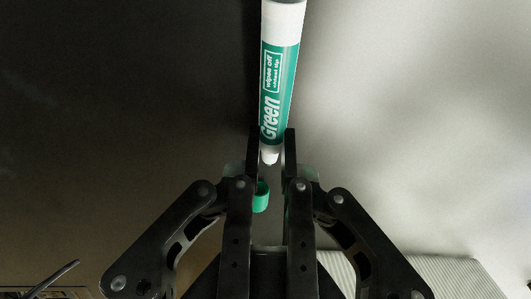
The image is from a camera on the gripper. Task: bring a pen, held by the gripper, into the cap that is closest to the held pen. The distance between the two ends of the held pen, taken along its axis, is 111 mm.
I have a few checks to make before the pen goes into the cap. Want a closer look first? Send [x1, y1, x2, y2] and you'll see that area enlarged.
[220, 110, 320, 210]
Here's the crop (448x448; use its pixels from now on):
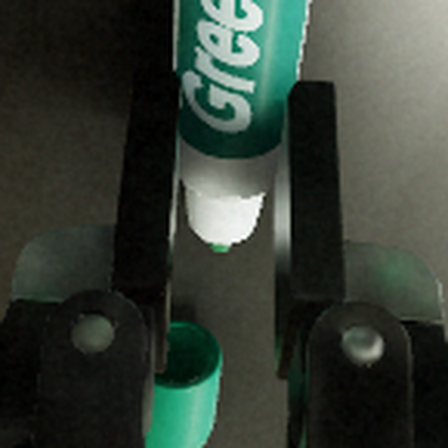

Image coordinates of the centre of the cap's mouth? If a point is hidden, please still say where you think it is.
(177, 353)

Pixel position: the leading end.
(219, 245)

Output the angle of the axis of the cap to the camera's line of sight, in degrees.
36 degrees

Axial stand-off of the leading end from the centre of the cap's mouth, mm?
26.7 mm

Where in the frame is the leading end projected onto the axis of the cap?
(184, 256)

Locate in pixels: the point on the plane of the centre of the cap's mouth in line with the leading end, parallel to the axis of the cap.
(209, 342)

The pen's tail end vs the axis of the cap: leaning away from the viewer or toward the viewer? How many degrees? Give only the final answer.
toward, 4 degrees

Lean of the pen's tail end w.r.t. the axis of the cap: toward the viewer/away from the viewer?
toward

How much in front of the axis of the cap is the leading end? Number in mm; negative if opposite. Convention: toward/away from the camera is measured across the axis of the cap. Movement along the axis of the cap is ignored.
-3.1

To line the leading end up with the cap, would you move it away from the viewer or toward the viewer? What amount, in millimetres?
toward, 3.1 mm
